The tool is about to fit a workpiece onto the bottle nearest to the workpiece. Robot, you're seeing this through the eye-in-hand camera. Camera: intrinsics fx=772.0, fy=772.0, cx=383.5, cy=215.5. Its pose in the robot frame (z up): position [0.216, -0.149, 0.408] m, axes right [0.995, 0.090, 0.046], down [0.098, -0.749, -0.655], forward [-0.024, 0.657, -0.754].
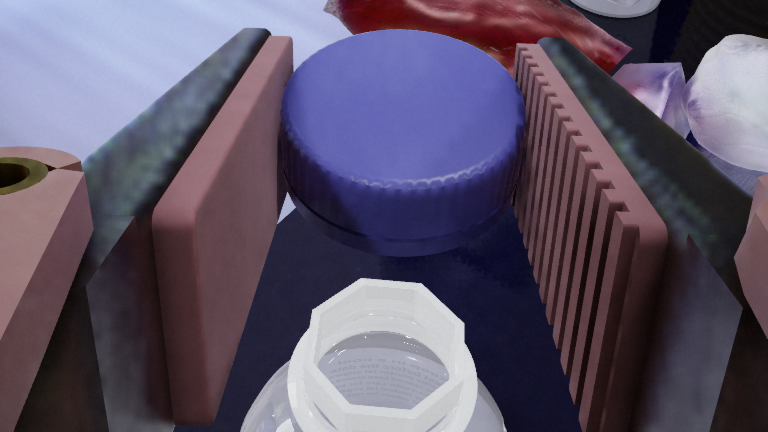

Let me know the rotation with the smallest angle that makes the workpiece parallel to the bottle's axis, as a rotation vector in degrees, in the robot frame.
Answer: [0, 1, 0]
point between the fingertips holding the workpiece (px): (401, 109)
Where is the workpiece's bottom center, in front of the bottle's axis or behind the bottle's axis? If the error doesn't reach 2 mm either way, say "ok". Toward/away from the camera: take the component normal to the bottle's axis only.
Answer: behind
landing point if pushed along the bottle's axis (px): (389, 290)
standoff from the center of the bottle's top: 28.8 mm
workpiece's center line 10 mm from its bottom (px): (403, 109)
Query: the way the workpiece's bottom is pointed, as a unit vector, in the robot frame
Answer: [0.02, 0.00, -1.00]
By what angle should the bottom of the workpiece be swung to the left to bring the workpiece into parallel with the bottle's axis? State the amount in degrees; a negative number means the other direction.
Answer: 1
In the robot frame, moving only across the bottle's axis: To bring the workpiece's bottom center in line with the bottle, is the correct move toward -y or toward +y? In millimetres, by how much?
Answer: -y, 10.2 mm
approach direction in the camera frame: [-0.05, 0.66, 0.75]
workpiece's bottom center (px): (400, 165)
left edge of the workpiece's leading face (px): (285, 157)
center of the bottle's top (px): (385, 343)
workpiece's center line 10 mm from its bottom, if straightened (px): (405, 109)
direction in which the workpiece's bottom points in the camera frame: [-0.02, 0.66, 0.75]
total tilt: 1°
